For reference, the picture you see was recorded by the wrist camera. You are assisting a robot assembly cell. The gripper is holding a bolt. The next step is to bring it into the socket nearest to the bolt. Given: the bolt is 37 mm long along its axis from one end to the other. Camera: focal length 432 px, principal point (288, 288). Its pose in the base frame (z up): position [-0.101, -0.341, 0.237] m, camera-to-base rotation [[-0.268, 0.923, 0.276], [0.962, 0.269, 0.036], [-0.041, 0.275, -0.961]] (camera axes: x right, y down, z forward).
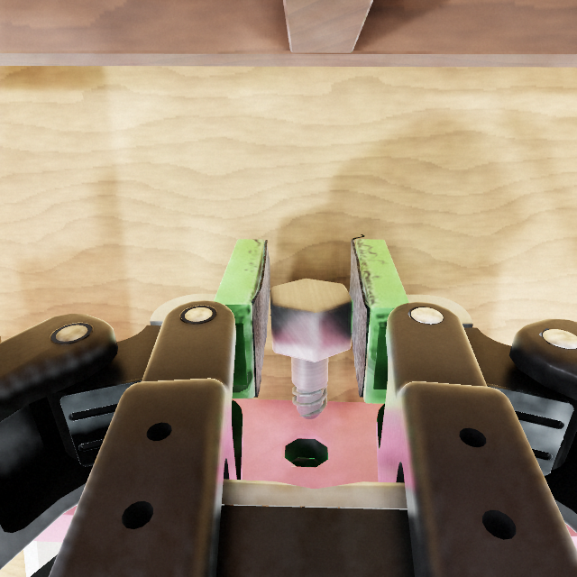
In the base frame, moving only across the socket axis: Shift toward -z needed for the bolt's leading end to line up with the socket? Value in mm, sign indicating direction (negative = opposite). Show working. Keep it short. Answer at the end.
Move to the right ≈ -0.6 mm, along [-0.26, 0.97, 0.02]
Move away from the viewer ≈ -9.9 mm, along [-0.04, 0.01, -1.00]
z: -0.6 × 0.02 + -9.9 × -1.0 = 9.9 mm
=> -9.9

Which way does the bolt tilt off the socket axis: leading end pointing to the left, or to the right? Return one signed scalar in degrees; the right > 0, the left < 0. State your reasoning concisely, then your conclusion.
Leading end at (309, 414)
30 mm back along its center line: (310, 317)
If it were straight, that would be at (312, 314)
The difference has a component of 2.4 px to the left
At about 3.87 px/mm, that's 2.4 / 3.87 = 0.6 mm
Its back end leans asin(0.6 / 30) = 1° that way, so its leading end points to the right
=> +1

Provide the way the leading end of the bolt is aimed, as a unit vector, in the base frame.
[0.96, 0.28, -0.09]

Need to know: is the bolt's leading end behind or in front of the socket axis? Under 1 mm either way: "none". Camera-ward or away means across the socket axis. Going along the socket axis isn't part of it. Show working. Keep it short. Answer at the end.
Leading end at (309, 414), socket at (306, 449)
Gap along the axis ≈ 4.3 mm
Pushed straight in, it lands at (309, 427)
Its miss has a component of 22.9 px away from the viewer
Scale that way ≈ 2.31 px/mm
Offset = 22.9 / 2.31 = 9.9 mm
=> behind

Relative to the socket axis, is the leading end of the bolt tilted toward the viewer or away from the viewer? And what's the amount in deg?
away, 3 degrees

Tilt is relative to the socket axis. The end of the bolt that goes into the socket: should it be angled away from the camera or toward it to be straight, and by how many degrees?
Toward the camera, 3°

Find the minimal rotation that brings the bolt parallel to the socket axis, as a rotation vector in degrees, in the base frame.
[1, -3, -1]
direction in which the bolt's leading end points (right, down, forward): [0.01, 0.93, 0.36]
